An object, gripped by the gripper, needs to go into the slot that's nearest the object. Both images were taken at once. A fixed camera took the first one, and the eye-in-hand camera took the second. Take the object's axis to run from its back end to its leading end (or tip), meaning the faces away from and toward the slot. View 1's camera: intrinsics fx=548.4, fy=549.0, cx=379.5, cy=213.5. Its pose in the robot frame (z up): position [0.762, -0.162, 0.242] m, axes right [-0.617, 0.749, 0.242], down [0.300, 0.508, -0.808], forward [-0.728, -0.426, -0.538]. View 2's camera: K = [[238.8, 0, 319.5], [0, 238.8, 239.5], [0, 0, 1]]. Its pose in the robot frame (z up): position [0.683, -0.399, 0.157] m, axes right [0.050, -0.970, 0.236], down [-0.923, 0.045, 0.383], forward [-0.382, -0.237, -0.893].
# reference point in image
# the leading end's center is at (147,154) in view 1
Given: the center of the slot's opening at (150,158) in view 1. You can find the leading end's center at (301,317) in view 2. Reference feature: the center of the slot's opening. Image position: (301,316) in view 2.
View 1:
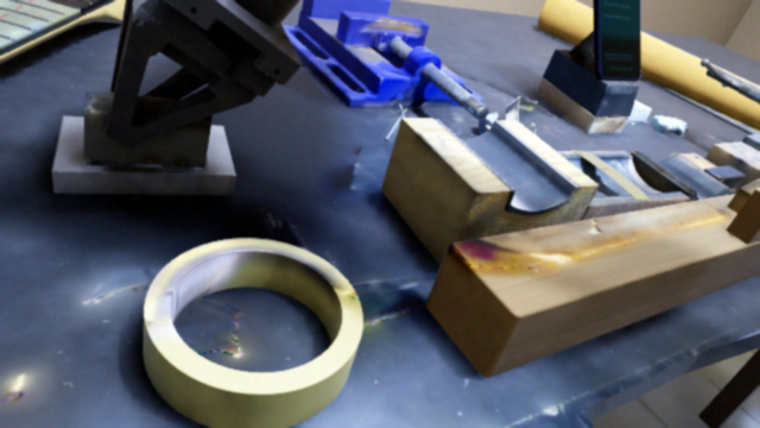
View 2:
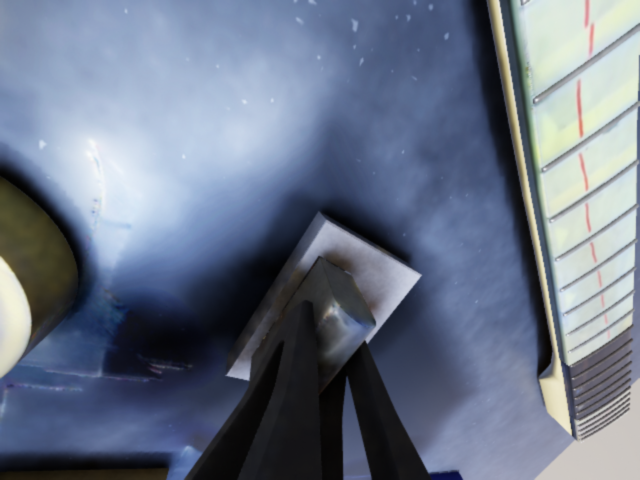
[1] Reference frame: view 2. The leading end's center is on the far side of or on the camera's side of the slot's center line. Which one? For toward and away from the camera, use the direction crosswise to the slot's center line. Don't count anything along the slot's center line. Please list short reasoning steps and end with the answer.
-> View 2: leading end at (301,317), slot at (301,316)
View 1: leading end at (147,154), slot at (150,158)
Let g be the gap along the axis, d the offset away from view 2's camera, and s the offset to the right in view 2
s ≈ 0.0 mm
In view 2 it looks 0.4 mm out along the axis: 0.66 g + 0.75 d = 0.4
In view 1 it looks -1.7 mm across the axis (right is positive): 0.72 d - 0.7 s = -1.7
Solving: g = 3.3 mm, d = -2.4 mm
Answer: Camera's side
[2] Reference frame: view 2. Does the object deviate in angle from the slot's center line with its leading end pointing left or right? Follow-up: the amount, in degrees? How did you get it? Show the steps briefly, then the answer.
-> Leading end at (301,317)
10 mm back along its center line: (303,333)
If it were straight, that would be at (304,332)
The difference has a component of 1.7 px left
At about 2.3 px/mm, that's 1.7 / 2.3 = 0.7 mm
Its back end leans asin(0.7 / 10) = 4° that way, so its leading end points right
Answer: 4 deg right
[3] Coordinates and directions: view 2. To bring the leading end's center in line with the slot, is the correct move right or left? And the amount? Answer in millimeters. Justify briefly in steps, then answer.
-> Leading end at (301,317), slot at (301,316)
Gap along the axis ≈ 3.2 mm
Pushed straight in, it lands at (300,313)
Its miss has a component of 0.1 px left
Scale that way ≈ 2.06 px/mm
Offset = 0.1 / 2.06 = 0.0 mm
Answer: 0.0 mm
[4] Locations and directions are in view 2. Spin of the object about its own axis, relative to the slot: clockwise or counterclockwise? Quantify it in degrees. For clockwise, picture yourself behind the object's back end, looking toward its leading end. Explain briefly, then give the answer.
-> Across its leading end, its midline runs from (282,310) to (318,324)
Matched to the slot, that would run from (282,310) to (318,324)
So it's rolled about 0°
Answer: 0 deg
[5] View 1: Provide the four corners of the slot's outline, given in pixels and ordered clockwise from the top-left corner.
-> (88,146), (206,151), (209,169), (86,165)
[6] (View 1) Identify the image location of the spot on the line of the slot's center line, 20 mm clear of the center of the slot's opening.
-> (150,127)
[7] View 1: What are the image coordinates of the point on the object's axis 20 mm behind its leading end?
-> (149,124)
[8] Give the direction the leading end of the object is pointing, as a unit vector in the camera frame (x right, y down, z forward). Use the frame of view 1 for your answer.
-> [-0.31, 0.78, 0.55]
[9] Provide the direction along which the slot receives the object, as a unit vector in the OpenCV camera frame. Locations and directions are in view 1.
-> [-0.24, 0.81, 0.54]
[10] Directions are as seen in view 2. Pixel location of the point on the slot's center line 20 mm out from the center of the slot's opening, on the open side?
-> (308,348)
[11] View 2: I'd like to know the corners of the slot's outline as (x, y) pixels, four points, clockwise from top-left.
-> (318,255), (354,273), (286,367), (250,358)
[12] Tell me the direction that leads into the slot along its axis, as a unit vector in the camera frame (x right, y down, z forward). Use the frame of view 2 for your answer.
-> [-0.24, -0.38, 0.89]
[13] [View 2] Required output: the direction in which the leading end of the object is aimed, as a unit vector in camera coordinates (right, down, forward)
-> [-0.17, -0.41, 0.90]
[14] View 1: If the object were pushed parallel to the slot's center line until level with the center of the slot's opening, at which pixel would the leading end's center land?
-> (147,159)
